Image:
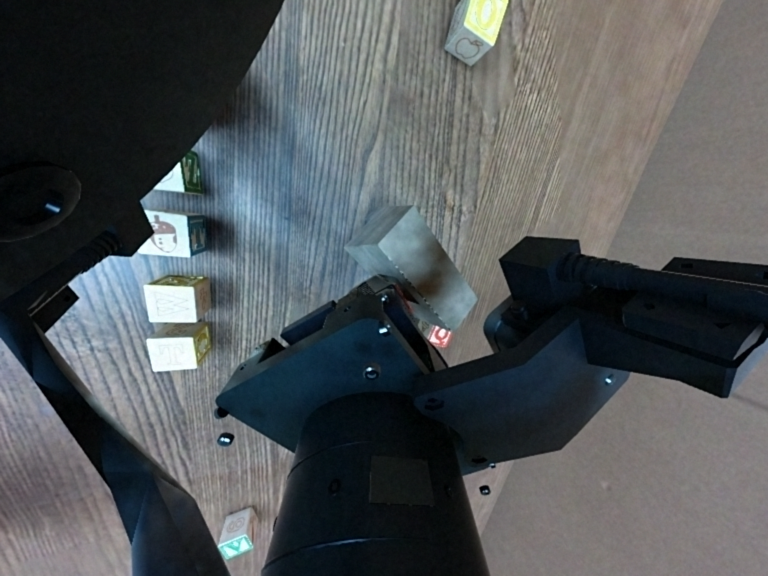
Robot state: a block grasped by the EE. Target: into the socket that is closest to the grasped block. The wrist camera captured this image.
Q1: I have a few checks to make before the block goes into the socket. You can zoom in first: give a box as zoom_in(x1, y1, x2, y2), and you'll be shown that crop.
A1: zoom_in(360, 230, 460, 330)
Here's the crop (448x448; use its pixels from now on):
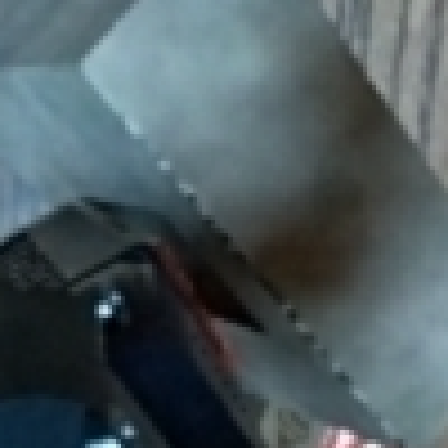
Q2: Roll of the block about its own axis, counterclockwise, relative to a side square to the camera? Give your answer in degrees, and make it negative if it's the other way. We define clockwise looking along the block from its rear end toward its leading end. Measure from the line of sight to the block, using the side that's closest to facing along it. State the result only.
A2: -35
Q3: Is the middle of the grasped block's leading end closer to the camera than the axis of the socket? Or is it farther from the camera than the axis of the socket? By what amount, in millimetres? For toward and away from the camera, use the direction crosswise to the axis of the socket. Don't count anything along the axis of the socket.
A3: Unclear from this view: probably between 10 mm closer and 3 mm farther. I'd look again from closer, or from another side.
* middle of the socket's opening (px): (168, 262)
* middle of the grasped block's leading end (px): (154, 278)
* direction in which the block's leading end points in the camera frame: [0.73, -0.65, 0.23]
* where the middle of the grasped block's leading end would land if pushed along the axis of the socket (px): (171, 257)
